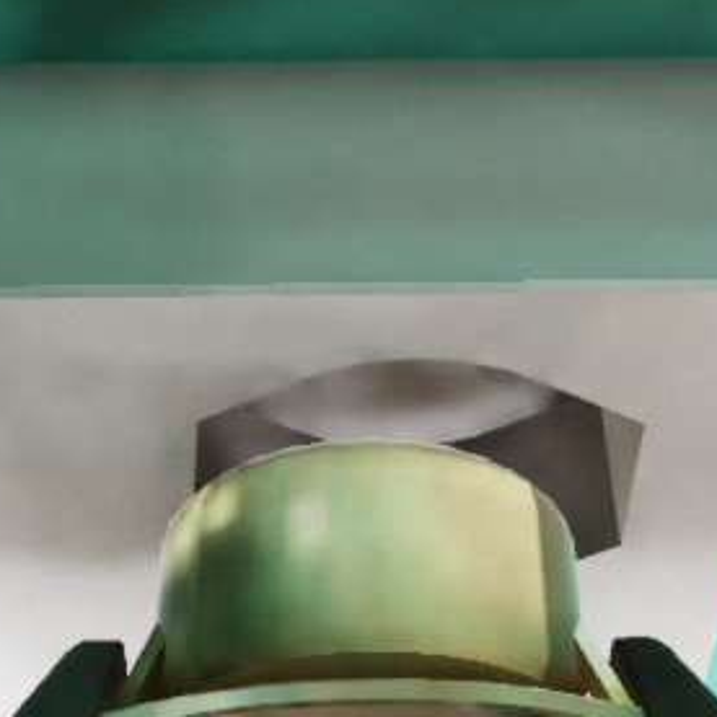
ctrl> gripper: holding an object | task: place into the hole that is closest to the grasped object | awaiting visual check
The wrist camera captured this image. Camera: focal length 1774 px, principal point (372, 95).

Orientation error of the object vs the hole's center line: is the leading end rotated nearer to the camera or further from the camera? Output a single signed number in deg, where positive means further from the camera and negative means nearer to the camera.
-5.1
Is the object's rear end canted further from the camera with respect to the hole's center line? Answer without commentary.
Yes
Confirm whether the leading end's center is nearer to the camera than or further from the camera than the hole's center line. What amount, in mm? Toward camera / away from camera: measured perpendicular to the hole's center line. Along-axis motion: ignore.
2.2 mm nearer
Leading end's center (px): (366, 524)
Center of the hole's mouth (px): (409, 490)
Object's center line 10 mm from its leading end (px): (369, 673)
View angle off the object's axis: 62.3 deg
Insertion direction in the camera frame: [-0.02, -0.69, 0.72]
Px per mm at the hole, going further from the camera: 8.5
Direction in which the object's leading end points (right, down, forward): [-0.02, -0.75, 0.66]
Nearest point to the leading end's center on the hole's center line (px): (411, 541)
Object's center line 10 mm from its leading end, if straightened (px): (370, 666)
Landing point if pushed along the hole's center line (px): (365, 473)
